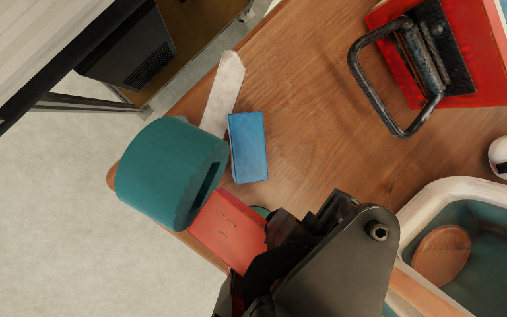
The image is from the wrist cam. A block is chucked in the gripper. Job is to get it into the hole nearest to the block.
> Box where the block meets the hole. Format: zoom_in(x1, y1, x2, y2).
zoom_in(130, 150, 280, 300)
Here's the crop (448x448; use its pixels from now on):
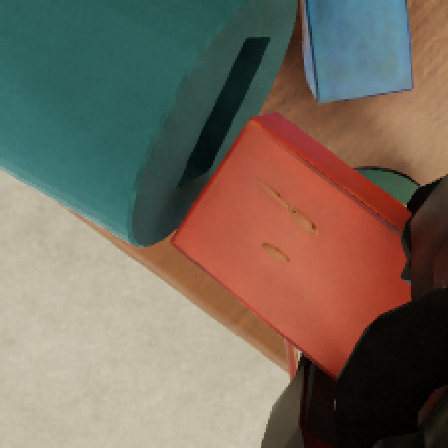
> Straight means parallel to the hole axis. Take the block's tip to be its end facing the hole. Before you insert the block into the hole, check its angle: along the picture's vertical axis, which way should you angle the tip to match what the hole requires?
Down
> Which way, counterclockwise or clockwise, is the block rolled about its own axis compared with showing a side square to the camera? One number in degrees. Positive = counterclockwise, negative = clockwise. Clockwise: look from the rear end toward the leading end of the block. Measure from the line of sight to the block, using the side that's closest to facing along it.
22
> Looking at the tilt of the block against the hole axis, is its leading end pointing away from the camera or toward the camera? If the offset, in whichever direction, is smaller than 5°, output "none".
none
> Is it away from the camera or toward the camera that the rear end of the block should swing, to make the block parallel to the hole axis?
away
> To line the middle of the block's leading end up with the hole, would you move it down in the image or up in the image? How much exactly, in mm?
up, 10.8 mm
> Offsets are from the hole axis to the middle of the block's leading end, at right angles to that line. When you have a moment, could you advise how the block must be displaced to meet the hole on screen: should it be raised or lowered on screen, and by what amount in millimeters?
Raised, 10.8 mm
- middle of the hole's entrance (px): [226, 109]
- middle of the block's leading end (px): [224, 173]
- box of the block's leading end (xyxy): [165, 109, 277, 243]
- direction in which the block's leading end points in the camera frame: [-0.81, -0.55, 0.20]
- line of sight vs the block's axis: 76°
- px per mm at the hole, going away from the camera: 1.3
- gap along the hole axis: 5.4 mm
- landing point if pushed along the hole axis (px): [199, 160]
